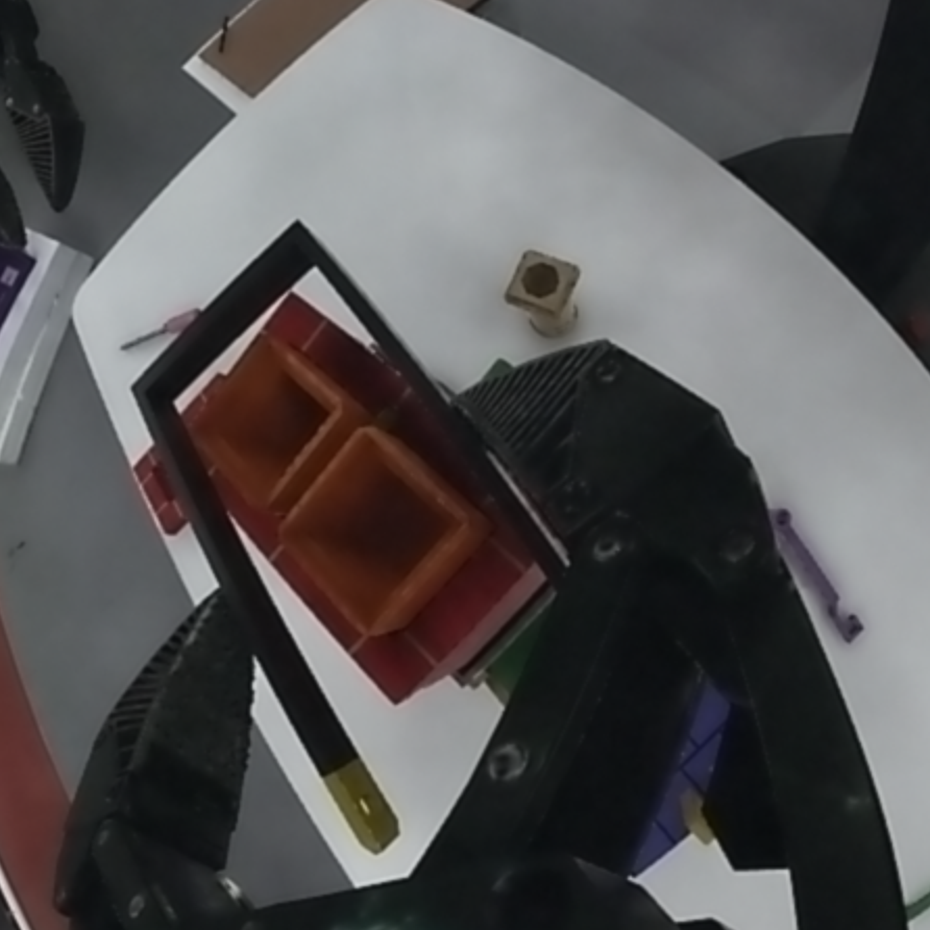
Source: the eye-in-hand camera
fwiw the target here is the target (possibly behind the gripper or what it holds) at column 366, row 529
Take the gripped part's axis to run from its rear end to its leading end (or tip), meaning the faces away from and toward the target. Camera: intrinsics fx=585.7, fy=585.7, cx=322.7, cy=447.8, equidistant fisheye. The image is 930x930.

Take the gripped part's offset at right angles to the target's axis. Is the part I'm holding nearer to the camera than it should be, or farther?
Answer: It's farther than it should be.
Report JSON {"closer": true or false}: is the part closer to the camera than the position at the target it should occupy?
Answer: {"closer": false}
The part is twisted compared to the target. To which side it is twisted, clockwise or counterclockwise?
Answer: Clockwise
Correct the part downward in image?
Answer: Yes
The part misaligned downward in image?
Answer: No
